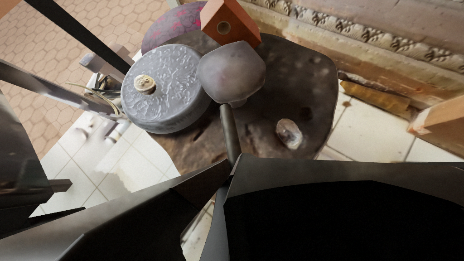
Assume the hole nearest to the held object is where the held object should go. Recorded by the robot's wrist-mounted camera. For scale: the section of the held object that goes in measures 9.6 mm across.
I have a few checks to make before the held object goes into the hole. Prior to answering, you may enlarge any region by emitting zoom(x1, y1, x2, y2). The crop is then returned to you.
zoom(100, 0, 310, 210)
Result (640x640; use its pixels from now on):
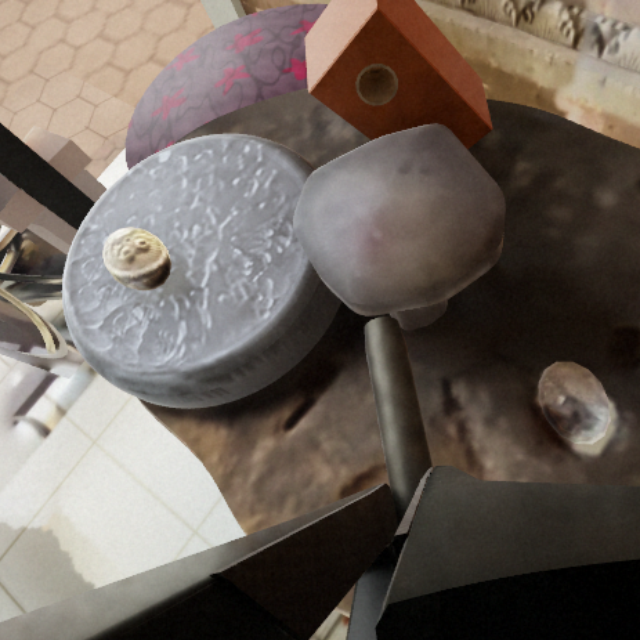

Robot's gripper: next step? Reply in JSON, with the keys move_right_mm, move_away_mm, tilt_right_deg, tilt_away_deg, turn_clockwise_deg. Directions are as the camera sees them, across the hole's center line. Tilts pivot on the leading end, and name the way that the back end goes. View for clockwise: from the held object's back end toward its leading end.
{"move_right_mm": 6.2, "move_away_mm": -0.4, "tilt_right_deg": -5, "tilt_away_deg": 3, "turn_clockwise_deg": 0}
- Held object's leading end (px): [381, 326]
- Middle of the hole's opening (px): [377, 85]
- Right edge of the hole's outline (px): [395, 83]
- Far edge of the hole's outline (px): [378, 103]
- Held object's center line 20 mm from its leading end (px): [396, 403]
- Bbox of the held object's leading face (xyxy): [363, 316, 399, 335]
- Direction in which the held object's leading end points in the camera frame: [-0.19, -0.92, 0.34]
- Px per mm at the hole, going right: 3.4
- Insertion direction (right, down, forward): [-0.11, -0.95, 0.30]
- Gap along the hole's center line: 76.7 mm
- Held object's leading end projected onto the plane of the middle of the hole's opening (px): [356, 89]
